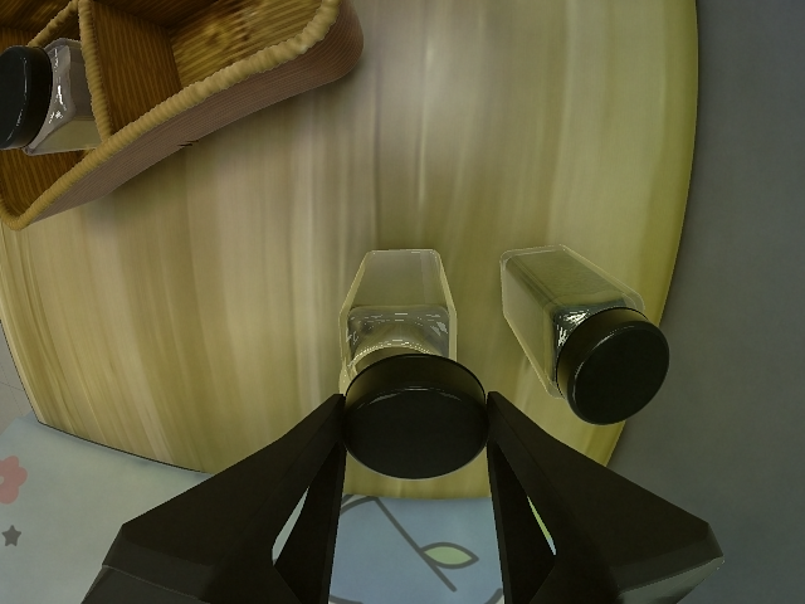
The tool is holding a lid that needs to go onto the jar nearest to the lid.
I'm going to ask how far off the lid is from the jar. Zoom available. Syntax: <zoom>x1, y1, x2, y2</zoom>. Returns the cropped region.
<zoom>290, 250, 530, 490</zoom>
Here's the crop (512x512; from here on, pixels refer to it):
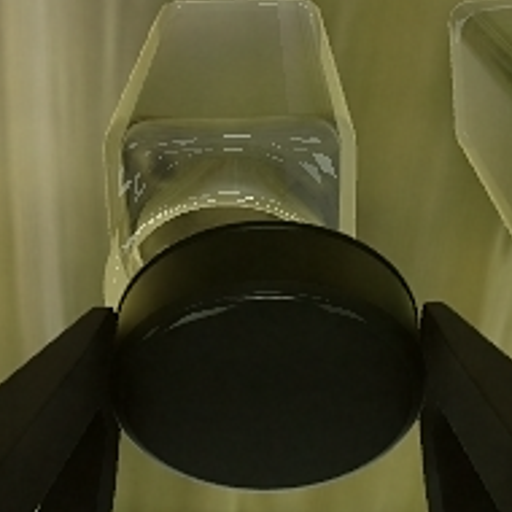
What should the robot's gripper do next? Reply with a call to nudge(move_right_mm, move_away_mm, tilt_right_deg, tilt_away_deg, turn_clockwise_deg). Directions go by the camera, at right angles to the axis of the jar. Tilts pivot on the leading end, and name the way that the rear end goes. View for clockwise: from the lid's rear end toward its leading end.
nudge(-5.7, -2.0, 0, -8, 0)
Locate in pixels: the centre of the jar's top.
[228, 301]
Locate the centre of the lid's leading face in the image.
[266, 337]
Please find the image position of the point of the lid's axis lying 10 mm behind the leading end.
[267, 390]
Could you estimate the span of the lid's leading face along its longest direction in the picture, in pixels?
303 px
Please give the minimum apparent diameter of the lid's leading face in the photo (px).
211 px
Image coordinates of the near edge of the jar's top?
[228, 188]
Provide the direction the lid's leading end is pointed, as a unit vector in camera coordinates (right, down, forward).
[0.01, -0.50, 0.87]
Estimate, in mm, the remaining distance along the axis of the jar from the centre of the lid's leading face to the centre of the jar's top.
6.1 mm
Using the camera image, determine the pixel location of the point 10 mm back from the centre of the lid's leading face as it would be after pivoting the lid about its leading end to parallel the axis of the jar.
[267, 382]
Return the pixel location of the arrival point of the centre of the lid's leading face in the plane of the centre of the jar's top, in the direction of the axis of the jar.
[266, 313]
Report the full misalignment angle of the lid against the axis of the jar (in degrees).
8°
